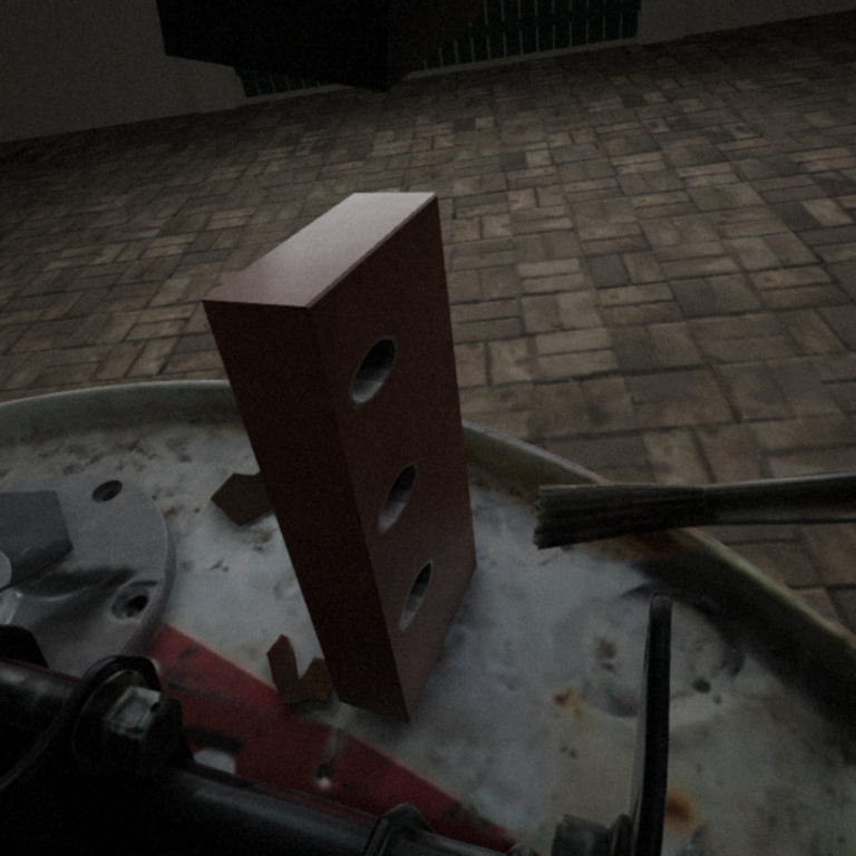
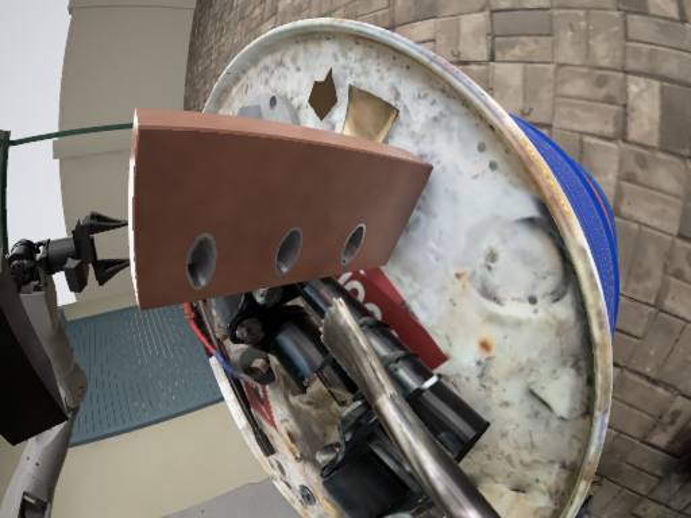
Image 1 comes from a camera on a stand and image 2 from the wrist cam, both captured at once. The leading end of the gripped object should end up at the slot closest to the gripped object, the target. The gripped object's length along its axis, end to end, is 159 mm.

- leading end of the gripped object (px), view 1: (534, 516)
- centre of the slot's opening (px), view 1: (398, 495)
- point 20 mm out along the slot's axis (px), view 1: (487, 511)
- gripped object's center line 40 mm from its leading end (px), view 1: (765, 507)
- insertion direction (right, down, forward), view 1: [-0.92, -0.13, 0.36]
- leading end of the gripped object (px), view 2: (330, 318)
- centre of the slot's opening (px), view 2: (288, 252)
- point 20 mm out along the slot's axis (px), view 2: (319, 289)
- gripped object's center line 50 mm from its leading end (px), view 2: (431, 467)
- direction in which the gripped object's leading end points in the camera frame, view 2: [-0.45, -0.53, 0.71]
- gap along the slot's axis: 30.2 mm
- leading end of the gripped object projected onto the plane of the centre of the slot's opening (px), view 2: (280, 257)
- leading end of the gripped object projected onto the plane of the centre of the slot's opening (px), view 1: (393, 491)

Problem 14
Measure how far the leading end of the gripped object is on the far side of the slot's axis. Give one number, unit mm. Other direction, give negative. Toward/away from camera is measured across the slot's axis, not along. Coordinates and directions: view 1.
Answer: -3.1

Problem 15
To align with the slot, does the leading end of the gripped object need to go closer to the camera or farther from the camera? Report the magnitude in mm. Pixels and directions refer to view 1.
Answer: farther, 3.1 mm

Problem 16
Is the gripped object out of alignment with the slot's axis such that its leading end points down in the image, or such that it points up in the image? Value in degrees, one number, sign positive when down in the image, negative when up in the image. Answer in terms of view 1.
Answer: 12

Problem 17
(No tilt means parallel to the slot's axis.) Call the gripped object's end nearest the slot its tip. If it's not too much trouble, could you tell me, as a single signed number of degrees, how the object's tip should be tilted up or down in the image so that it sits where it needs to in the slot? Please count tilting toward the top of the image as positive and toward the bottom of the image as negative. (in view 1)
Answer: +12°

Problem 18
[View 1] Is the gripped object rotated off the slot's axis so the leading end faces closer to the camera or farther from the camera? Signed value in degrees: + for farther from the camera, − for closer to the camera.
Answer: 5
